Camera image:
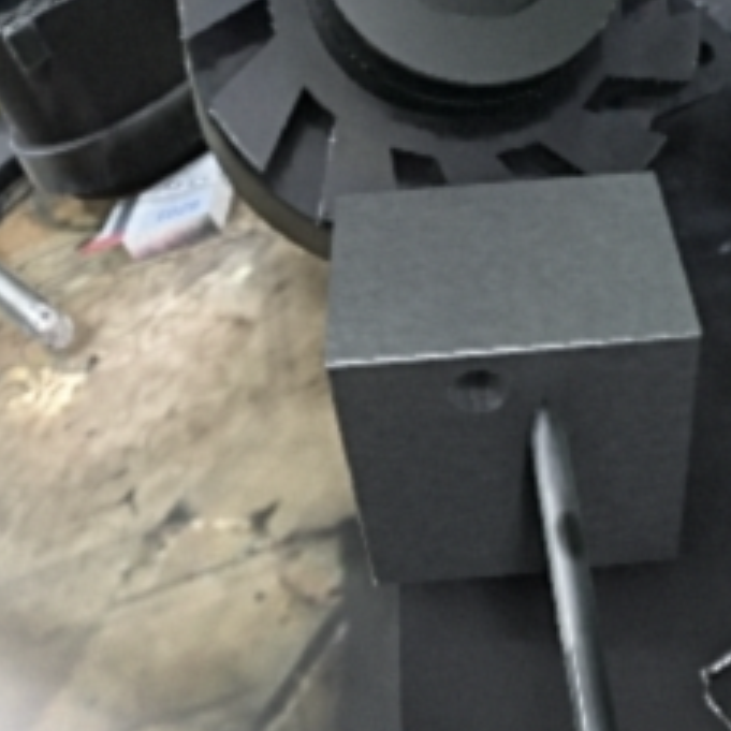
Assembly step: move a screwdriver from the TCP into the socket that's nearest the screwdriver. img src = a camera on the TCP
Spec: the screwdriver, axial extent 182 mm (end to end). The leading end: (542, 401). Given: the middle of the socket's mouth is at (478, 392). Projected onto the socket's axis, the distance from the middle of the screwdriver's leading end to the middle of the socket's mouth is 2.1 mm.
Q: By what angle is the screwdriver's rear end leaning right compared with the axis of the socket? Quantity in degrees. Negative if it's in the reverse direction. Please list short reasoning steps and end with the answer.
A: Leading end at (542, 401)
50 mm back along its center line: (582, 638)
If it were straight, that would be at (573, 629)
The difference has a component of 8.0 px right
At about 6.36 px/mm, that's 8.0 / 6.36 = 1.3 mm
Its rear end leans asin(1.3 / 50) = 1° that way, so its leading end points left
Final answer: +1
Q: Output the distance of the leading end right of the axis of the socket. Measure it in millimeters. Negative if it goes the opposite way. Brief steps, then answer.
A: Leading end at (542, 401), socket at (478, 392)
Gap along the axis ≈ 2.1 mm
Pushed straight in, it lands at (541, 393)
Its miss has a component of 62.8 px right
Scale that way ≈ 5.39 px/mm
Offset = 62.8 / 5.39 = 11.7 mm
Final answer: +11.7
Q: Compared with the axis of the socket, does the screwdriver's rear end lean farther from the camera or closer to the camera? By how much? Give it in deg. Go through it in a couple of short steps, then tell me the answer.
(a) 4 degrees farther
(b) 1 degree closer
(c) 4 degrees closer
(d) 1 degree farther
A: Leading end at (542, 401)
50 mm back along its center line: (582, 638)
If it were straight, that would be at (573, 629)
The difference has a component of 10.6 px farther from the camera
At about 3.33 px/mm, that's 10.6 / 3.33 = 3.2 mm
Its rear end leans asin(3.2 / 50) = 4° that way, so its leading end points closer to the camera
Final answer: a
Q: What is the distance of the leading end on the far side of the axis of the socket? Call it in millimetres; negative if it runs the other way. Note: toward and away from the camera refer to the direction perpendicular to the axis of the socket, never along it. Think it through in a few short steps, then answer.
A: Leading end at (542, 401), socket at (478, 392)
Gap along the axis ≈ 2.1 mm
Pushed straight in, it lands at (541, 393)
Its miss has a component of 7.8 px farther from the camera
Scale that way ≈ 3.77 px/mm
Offset = 7.8 / 3.77 = 2.1 mm
Final answer: +2.1
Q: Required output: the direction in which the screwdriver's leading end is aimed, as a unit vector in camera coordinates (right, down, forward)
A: [-0.13, -0.70, 0.70]
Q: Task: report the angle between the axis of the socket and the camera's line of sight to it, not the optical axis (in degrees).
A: 46 degrees
